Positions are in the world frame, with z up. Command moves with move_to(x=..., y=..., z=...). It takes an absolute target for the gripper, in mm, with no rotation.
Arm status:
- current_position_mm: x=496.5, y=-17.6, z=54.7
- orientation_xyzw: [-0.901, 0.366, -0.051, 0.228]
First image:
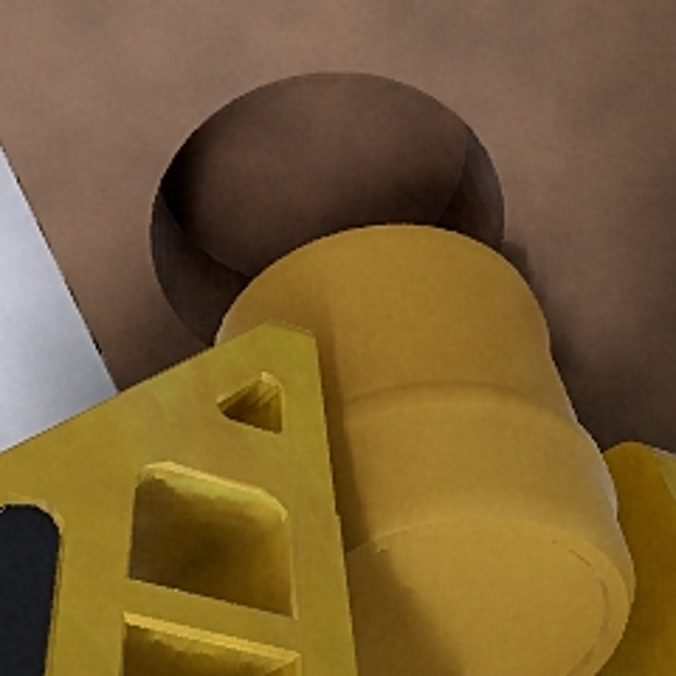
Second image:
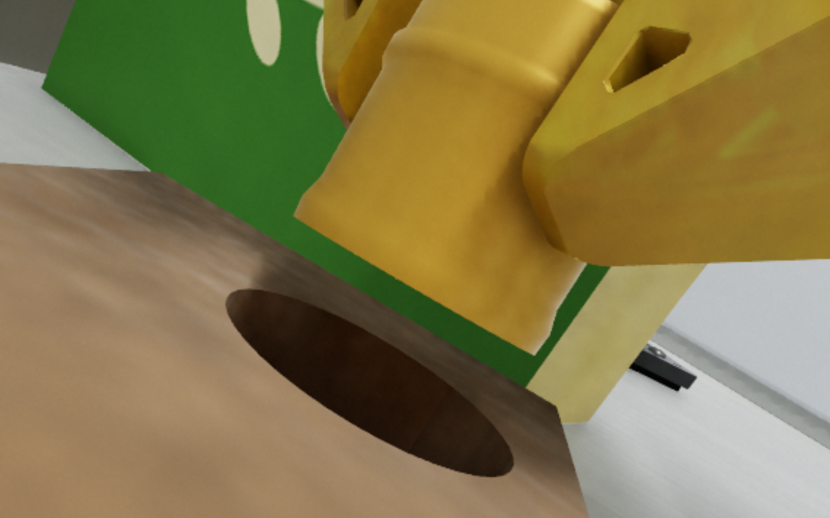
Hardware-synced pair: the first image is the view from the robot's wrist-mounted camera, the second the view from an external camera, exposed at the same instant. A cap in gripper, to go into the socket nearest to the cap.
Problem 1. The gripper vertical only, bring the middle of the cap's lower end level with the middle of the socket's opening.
move_to(x=496.5, y=-17.6, z=44.7)

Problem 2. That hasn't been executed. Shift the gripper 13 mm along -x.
move_to(x=483.5, y=-17.6, z=54.7)
